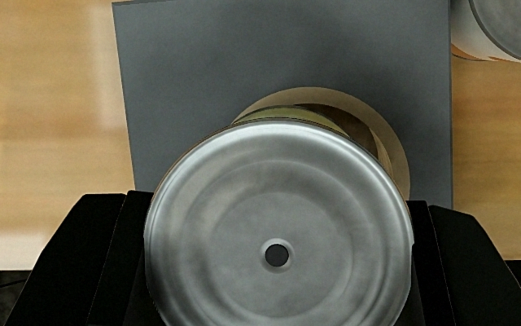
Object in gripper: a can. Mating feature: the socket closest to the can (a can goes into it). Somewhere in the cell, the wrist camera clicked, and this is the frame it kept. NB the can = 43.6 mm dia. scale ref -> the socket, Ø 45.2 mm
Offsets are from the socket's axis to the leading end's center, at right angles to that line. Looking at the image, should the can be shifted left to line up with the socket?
No
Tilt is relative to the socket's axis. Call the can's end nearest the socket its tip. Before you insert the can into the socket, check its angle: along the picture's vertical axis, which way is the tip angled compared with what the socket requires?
Down
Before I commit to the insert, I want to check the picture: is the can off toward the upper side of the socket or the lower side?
It's off toward the upper side in the picture.
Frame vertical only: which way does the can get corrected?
Toward the bottom
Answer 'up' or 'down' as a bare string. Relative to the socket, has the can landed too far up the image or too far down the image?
up
